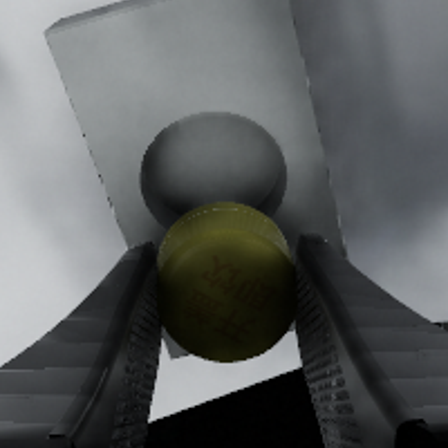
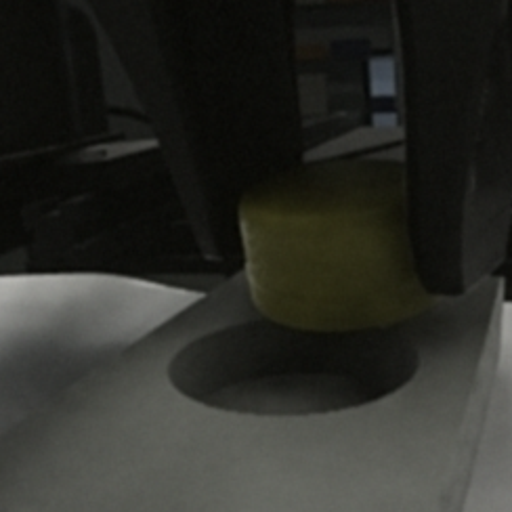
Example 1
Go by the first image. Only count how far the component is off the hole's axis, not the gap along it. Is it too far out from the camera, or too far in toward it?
Too far out from the camera, 19 mm.
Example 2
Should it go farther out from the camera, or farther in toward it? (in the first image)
Farther in toward the camera, 19 mm.
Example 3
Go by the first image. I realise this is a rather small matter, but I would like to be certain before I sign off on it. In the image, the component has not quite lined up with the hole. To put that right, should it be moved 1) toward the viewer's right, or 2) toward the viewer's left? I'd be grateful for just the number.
2
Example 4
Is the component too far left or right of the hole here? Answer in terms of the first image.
right
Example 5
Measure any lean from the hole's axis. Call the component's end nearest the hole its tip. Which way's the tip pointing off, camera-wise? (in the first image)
Away from the camera.
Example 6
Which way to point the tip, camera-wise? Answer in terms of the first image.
Toward the camera.
